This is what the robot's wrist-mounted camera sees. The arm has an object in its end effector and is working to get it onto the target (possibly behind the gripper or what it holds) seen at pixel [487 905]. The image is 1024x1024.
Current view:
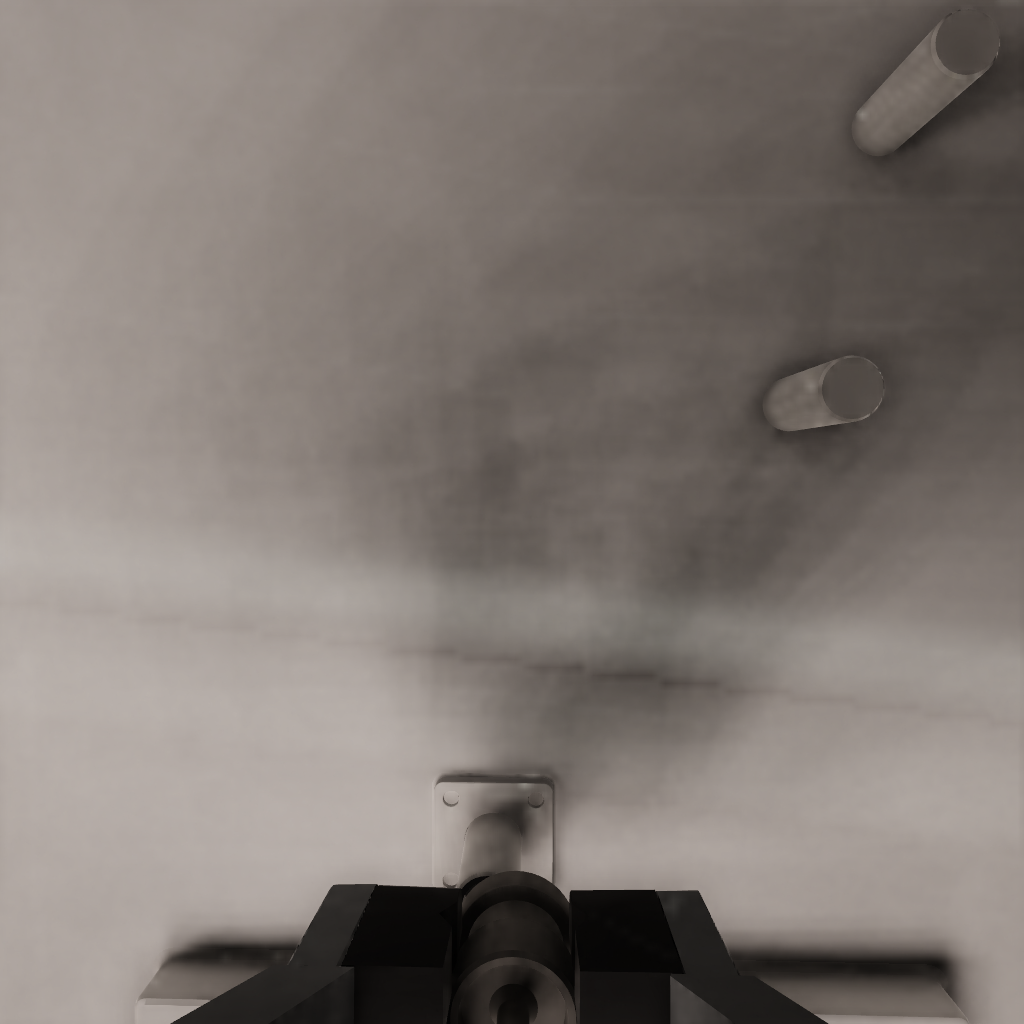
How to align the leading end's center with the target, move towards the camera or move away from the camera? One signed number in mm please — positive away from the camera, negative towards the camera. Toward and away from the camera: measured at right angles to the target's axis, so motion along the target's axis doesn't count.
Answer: -2
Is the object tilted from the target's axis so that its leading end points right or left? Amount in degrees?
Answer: 0 deg
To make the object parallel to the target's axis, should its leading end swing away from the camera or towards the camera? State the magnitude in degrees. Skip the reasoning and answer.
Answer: 3 deg towards
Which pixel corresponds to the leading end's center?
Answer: [516, 928]
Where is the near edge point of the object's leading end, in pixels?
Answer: [519, 868]
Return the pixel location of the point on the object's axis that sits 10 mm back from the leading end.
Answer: [514, 985]
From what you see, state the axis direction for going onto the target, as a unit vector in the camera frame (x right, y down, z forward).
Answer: [0.02, -0.06, 1.00]
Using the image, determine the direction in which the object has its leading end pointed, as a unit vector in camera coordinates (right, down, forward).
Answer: [0.03, 0.00, 1.00]
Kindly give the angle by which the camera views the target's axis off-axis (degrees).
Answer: 34
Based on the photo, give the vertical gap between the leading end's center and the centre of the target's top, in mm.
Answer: 1
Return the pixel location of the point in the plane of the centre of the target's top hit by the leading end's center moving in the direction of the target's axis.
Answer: [516, 921]
